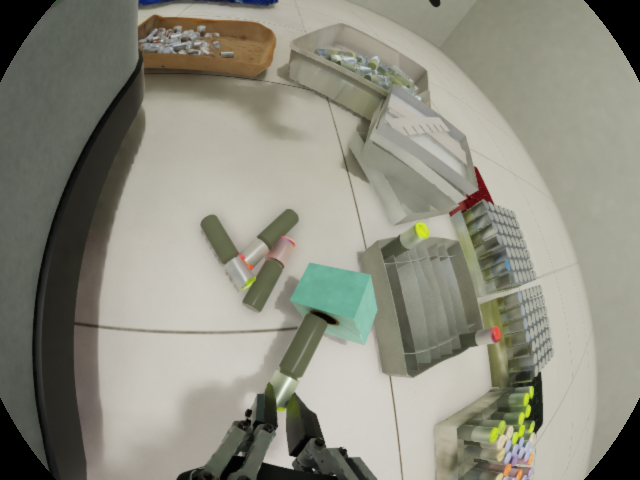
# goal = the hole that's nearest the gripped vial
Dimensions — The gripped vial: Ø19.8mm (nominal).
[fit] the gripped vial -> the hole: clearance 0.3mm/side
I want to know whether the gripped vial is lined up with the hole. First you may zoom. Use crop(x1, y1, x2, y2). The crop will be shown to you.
crop(260, 290, 370, 400)
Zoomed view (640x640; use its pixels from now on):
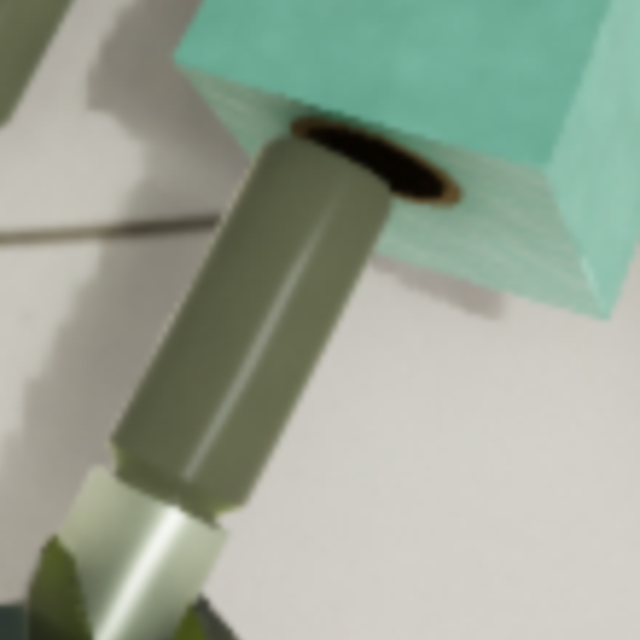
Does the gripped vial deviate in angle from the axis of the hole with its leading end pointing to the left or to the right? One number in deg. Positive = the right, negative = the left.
1.4
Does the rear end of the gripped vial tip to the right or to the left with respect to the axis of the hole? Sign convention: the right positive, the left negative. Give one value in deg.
-1.4
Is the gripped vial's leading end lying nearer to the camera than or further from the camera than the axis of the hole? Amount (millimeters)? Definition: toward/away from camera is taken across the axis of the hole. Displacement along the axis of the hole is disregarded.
Hard to tell from this view: probably between 8.0 mm nearer and 4.0 mm further. I'd look again from closer, or from another side.
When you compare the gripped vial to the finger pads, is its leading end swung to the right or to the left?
right
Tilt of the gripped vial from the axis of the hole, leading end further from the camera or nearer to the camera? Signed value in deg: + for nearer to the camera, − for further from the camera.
3.3
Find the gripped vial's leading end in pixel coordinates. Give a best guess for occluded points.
[332, 166]
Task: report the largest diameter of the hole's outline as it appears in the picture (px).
152
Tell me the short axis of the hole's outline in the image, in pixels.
43
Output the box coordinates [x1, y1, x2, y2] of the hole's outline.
[305, 126, 445, 198]
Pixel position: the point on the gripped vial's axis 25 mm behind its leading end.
[251, 329]
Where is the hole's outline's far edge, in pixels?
[365, 182]
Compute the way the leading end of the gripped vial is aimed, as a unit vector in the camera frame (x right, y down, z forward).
[0.42, -0.77, 0.48]
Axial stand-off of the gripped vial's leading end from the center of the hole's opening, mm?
2.2 mm
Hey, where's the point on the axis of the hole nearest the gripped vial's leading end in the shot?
[368, 178]
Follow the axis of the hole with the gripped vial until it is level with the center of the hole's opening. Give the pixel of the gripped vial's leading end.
[339, 152]
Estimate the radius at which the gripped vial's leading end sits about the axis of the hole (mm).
5.4
